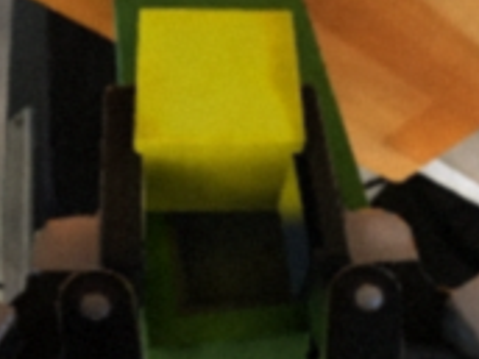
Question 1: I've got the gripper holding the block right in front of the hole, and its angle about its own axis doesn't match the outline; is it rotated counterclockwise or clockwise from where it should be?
It's rotated 6° clockwise from where it should be.
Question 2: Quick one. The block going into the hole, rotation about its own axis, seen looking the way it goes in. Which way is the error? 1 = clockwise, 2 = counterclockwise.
1
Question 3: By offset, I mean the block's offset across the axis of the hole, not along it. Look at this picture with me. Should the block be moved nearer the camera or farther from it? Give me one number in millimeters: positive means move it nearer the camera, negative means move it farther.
+14 mm
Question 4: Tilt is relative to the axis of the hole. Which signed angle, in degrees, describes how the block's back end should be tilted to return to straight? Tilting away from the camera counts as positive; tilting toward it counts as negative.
+9°
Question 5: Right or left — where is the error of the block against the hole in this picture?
Left
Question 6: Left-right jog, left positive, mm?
-12 mm
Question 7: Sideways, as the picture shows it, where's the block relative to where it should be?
Too far left
